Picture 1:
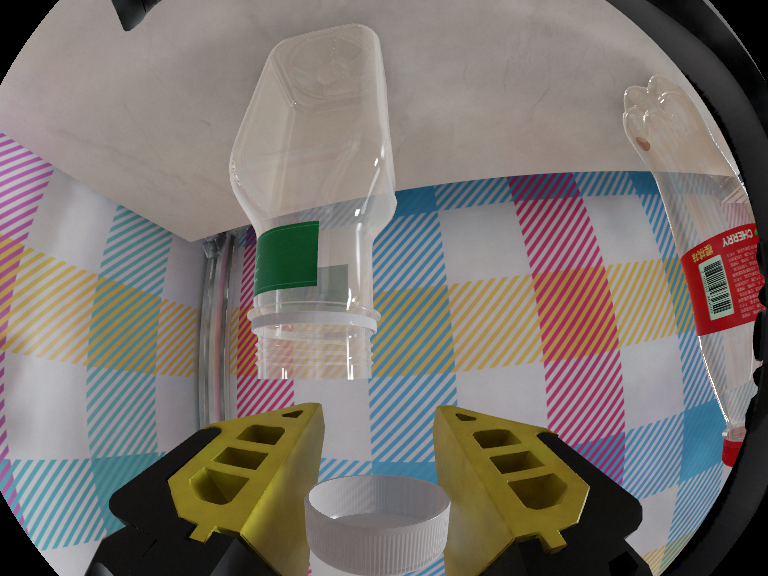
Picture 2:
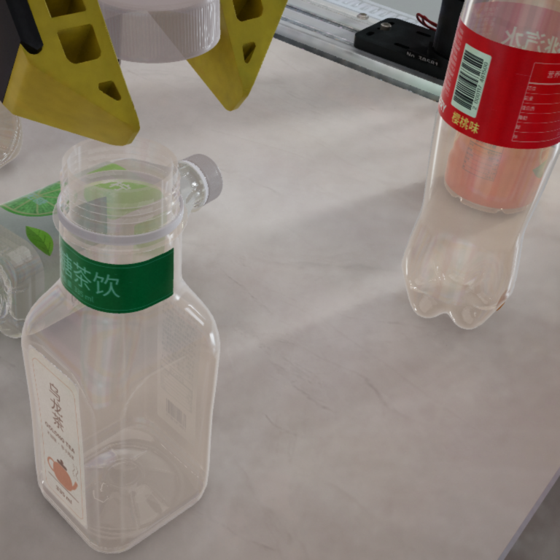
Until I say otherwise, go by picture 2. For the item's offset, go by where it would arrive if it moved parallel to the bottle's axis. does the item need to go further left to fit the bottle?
yes
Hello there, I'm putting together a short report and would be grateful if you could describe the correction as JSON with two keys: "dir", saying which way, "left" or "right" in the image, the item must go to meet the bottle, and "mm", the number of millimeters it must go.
{"dir": "left", "mm": 10}
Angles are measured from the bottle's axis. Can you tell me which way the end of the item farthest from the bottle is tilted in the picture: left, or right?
Left
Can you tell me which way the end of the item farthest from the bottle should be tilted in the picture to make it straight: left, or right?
Right
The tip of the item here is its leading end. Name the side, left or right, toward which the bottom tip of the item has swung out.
right
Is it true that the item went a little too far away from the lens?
Yes
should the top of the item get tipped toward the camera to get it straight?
no
